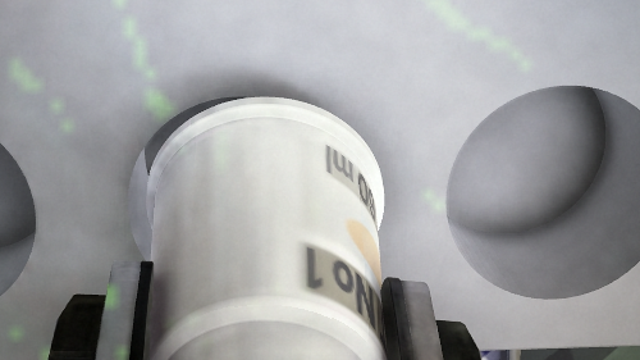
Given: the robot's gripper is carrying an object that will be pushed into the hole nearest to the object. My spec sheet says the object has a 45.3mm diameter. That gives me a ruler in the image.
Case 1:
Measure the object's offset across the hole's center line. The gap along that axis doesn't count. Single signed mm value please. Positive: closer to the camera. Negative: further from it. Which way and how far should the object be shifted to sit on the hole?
-5.4

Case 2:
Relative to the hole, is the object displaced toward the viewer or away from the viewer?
Toward the viewer

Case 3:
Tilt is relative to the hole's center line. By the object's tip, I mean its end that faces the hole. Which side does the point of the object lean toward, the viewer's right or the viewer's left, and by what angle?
The viewer's right, 1.9°

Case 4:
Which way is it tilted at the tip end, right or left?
right

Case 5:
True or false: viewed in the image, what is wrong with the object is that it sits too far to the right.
True

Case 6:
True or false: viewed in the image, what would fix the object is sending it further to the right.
False

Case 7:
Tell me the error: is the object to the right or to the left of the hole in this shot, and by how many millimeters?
To the right, 4.9 millimeters

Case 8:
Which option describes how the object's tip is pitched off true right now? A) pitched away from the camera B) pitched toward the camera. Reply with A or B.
B
